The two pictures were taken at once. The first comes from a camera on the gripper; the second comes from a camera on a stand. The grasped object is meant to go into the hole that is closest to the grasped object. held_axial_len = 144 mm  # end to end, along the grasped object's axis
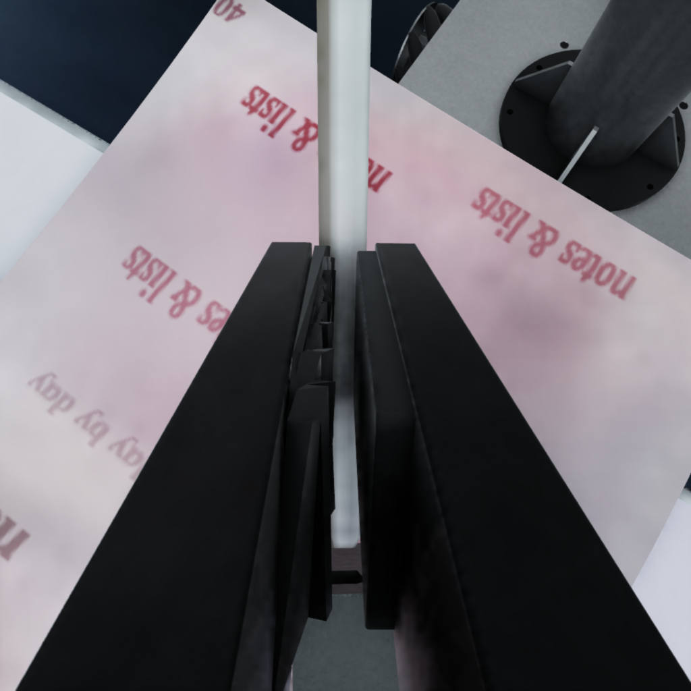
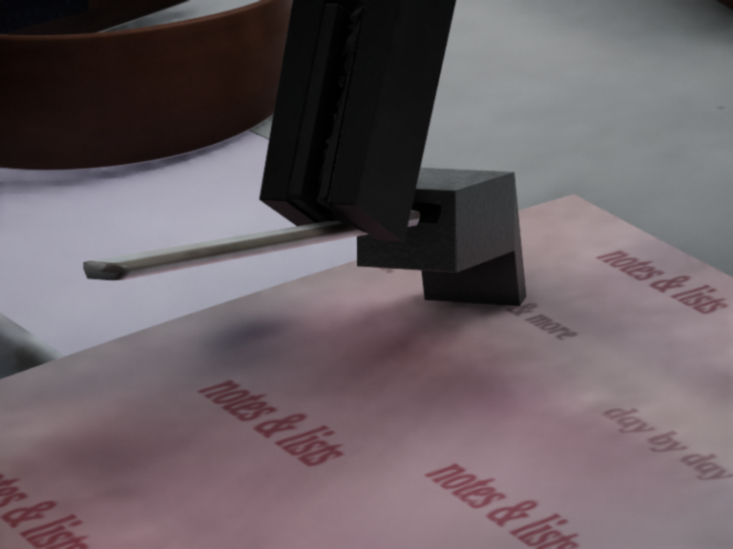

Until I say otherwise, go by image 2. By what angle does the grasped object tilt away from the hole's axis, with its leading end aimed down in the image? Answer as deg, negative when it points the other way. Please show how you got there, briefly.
Leading end at (409, 216)
50 mm back along its center line: (315, 233)
If it were straight, that would be at (318, 246)
The difference has a component of 13.2 px up in the image
At about 4.56 px/mm, that's 13.2 / 4.56 = 2.9 mm
Its tail end leans asin(2.9 / 50) = 3° that way, so its leading end points down in the image
Final answer: 3
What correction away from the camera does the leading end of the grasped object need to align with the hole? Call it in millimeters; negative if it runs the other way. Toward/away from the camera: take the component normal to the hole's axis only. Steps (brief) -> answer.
Image 2: leading end at (409, 216), hole at (422, 212)
Image 1: leading end at (341, 543), hole at (338, 577)
Let g be the gap along the axis, d the offset away from image 2's camera, and s the offset downward in image 2
s ≈ 0.0 mm
In image 2 it looks 3.3 mm out along the axis: 0.41 g + 0.91 d = 3.3
In image 1 it looks 5.7 mm out along the axis: 0.88 g + 0.16 d + 0.45 s = 5.7
Solving: g = 6.3 mm, d = 0.8 mm
Final answer: -0.8
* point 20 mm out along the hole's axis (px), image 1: (336, 473)
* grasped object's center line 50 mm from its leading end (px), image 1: (342, 276)
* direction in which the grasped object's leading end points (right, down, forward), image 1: [-0.01, 0.99, 0.11]
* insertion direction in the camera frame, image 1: [0.01, 1.00, 0.05]
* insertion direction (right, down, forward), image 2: [0.41, -0.15, 0.90]
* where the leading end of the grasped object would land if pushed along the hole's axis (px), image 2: (420, 213)
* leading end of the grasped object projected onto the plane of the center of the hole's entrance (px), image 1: (341, 576)
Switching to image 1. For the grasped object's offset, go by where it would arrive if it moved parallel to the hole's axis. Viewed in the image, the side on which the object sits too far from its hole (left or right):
Right
